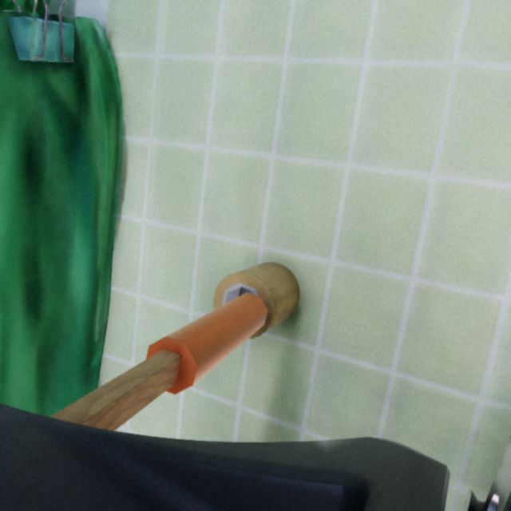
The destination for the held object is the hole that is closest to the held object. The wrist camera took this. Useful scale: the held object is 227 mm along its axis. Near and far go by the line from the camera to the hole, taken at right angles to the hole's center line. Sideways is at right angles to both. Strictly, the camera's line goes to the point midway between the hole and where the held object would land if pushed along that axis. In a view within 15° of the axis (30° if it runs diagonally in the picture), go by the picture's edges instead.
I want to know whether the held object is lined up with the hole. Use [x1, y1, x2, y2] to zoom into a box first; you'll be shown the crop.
[110, 150, 340, 380]
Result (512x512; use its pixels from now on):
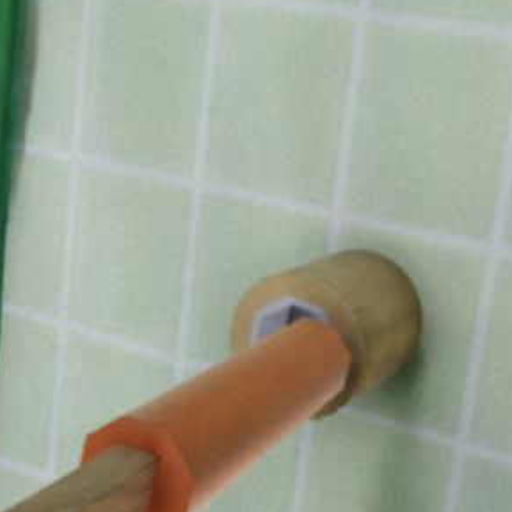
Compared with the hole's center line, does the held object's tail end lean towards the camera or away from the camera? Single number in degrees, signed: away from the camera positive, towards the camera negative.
-9
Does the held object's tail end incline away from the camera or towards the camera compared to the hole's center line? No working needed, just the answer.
Towards
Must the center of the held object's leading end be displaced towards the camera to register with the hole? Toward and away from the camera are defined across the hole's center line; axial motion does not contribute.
No
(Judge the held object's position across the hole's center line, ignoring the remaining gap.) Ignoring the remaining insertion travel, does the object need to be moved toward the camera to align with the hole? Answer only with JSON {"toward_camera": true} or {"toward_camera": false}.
{"toward_camera": false}
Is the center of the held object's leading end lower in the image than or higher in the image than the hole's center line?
Lower
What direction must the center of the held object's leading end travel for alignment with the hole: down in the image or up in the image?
Up
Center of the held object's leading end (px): (310, 359)
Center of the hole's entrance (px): (293, 347)
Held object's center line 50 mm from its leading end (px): (208, 429)
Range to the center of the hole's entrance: 21.6 cm
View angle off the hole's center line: 31°
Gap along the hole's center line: 9.4 mm
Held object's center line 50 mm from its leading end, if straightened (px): (164, 438)
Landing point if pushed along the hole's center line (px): (330, 348)
